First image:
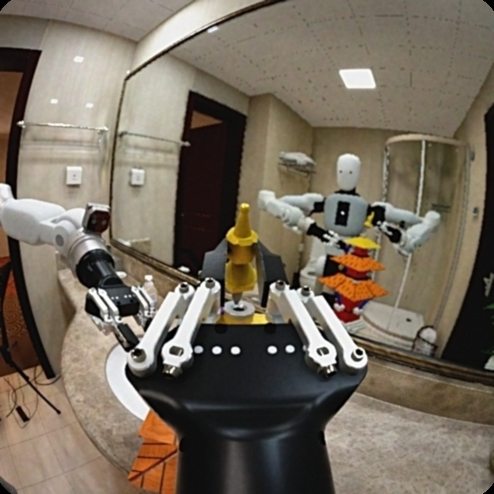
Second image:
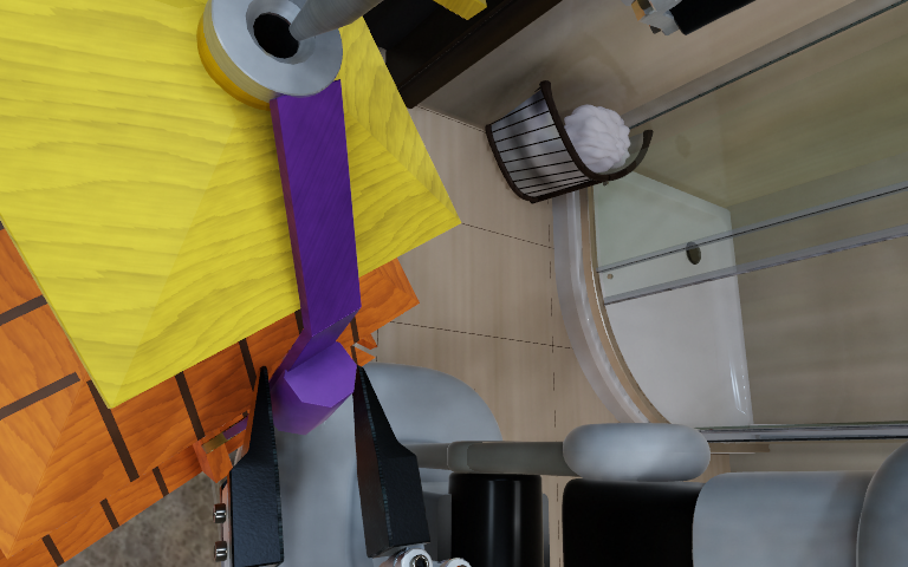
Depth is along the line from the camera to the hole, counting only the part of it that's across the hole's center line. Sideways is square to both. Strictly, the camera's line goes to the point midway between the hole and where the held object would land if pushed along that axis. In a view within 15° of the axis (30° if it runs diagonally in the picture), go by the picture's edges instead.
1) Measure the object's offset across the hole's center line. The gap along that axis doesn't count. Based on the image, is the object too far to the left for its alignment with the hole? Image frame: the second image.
No
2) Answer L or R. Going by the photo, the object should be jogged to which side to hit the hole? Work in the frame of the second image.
L
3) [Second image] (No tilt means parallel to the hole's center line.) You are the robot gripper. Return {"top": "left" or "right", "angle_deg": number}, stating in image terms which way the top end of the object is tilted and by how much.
{"top": "right", "angle_deg": 10.1}
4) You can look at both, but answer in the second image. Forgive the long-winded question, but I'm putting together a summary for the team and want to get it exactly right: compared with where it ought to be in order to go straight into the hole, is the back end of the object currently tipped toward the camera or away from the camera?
Away
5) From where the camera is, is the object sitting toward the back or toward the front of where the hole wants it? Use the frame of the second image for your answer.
front
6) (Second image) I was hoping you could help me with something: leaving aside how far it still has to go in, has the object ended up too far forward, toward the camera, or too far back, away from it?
forward
